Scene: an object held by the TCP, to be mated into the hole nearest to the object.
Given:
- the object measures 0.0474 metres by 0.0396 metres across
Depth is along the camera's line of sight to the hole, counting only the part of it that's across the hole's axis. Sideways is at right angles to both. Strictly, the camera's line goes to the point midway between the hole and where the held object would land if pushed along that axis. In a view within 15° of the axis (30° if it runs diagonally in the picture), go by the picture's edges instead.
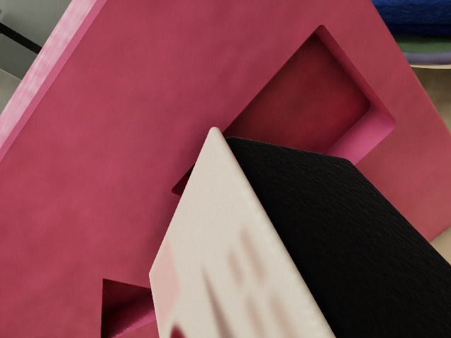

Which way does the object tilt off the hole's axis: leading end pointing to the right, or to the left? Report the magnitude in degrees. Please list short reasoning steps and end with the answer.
Leading end at [244, 214]
30 mm back along its center line: [297, 323]
If it were straight, that would be at [298, 321]
The difference has a component of 1.6 px to the left
At about 5.05 px/mm, that's 1.6 / 5.05 = 0.3 mm
Its back end leans asin(0.3 / 30) = 1° that way, so its leading end points to the right
Final answer: 1° right
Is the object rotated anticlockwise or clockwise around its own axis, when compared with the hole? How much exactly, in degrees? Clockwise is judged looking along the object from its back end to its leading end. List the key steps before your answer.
Across its leading end, its midline runs from [174, 209] to [301, 219]
Matched to the hole, that would run from [188, 188] to [287, 235]
So it's rolled about 21° anticlockwise
Final answer: 21° anticlockwise
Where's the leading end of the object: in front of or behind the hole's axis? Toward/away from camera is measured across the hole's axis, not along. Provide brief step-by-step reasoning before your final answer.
Leading end at [244, 214], hole at [292, 155]
Gap along the axis ≈ 7.4 mm
Pushed straight in, it lands at [235, 196]
Its miss has a component of 4.2 px away from the viewer
Scale that way ≈ 2.51 px/mm
Offset = 4.2 / 2.51 = 1.7 mm
Final answer: Behind
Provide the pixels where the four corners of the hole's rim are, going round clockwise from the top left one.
[321, 22], [400, 123], [274, 238], [169, 191]
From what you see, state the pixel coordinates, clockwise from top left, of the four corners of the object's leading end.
[210, 124], [347, 153], [265, 270], [147, 273]
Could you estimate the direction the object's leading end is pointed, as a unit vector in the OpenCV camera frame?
[-0.31, -0.61, 0.73]
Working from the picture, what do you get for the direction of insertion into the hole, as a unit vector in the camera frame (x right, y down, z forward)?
[-0.31, -0.60, 0.74]
